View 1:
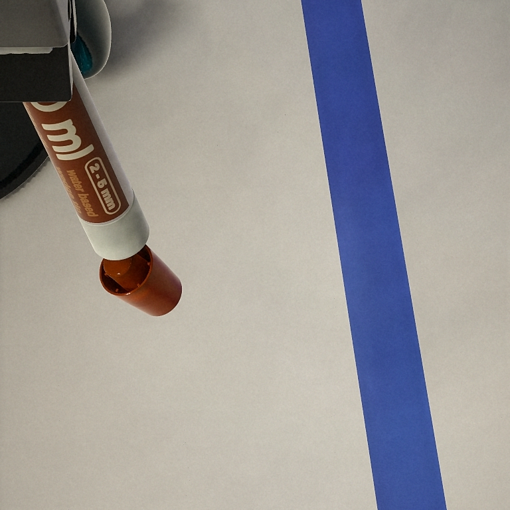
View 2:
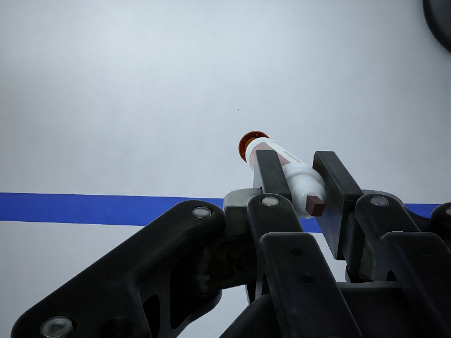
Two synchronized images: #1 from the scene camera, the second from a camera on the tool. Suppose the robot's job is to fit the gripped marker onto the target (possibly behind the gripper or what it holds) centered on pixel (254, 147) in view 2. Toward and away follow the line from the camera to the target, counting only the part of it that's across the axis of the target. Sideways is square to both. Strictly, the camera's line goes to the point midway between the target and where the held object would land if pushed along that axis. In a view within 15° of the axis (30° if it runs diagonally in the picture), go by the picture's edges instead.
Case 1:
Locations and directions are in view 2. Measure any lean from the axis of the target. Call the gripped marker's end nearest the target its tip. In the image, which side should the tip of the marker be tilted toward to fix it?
Right
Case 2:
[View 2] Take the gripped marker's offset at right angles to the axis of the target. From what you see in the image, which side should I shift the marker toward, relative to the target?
The left
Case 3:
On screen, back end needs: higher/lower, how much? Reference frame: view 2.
Higher, 13°
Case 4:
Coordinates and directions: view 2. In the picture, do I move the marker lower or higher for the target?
Move it higher in the picture.
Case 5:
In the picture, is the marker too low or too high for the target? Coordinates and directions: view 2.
It's too low in the picture.
